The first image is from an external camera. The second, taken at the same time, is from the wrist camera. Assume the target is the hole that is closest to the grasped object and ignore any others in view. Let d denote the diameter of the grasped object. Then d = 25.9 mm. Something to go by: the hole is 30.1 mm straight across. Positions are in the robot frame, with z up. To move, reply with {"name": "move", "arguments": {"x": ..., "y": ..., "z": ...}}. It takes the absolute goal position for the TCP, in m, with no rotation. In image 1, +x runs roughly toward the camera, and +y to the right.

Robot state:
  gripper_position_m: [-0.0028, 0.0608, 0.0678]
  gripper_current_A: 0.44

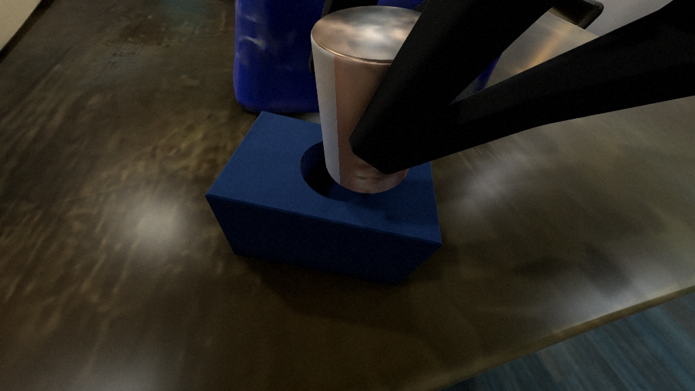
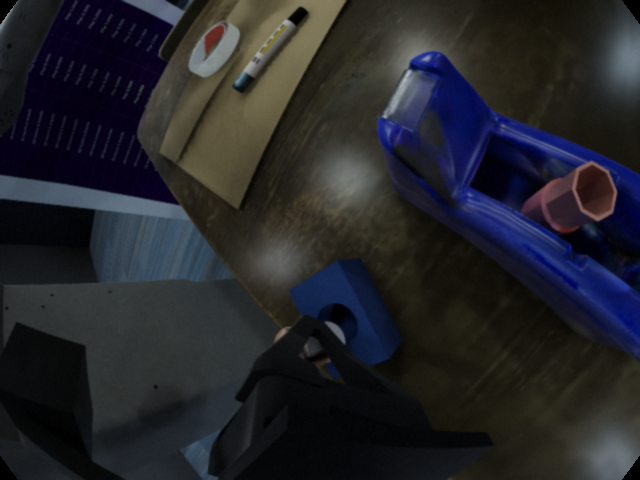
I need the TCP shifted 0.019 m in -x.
{"name": "move", "arguments": {"x": -0.0218, "y": 0.0608, "z": 0.0678}}
